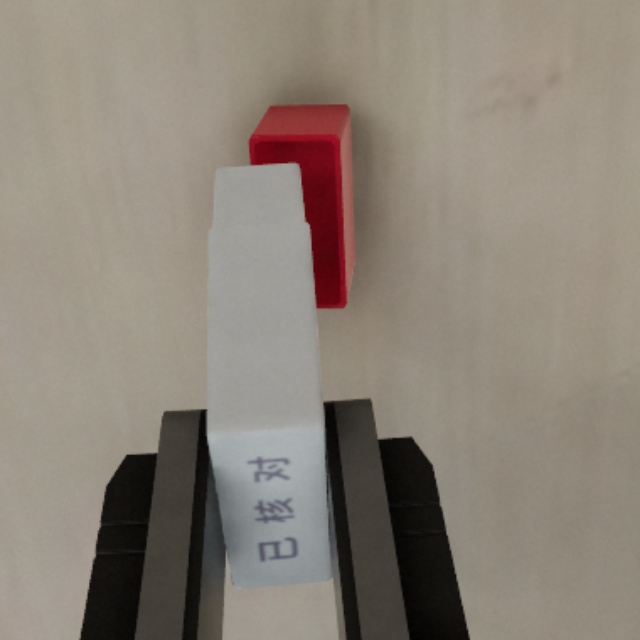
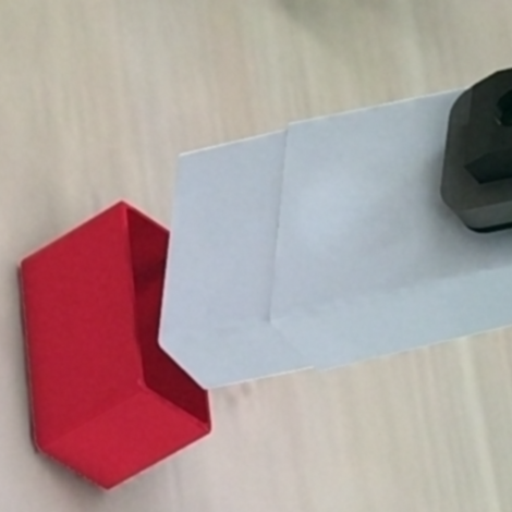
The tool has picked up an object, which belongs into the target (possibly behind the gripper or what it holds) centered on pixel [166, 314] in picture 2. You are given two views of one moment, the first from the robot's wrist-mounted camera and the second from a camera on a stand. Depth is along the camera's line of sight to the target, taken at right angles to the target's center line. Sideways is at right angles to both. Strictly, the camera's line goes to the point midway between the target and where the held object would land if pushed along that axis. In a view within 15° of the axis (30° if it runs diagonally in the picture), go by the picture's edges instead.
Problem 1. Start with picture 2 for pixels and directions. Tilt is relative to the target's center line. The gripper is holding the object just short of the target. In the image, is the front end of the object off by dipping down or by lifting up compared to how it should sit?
up
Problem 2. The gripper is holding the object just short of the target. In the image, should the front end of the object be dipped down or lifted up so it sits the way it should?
down
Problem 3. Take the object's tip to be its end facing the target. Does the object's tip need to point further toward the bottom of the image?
Yes
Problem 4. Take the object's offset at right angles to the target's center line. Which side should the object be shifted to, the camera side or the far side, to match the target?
The far side, 3.6 mm.
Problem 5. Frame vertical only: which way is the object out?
Toward the top
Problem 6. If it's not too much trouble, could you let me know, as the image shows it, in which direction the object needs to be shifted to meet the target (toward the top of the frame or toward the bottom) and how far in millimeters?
Toward the bottom of the frame, 3.8 mm
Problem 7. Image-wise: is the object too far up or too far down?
Too far up
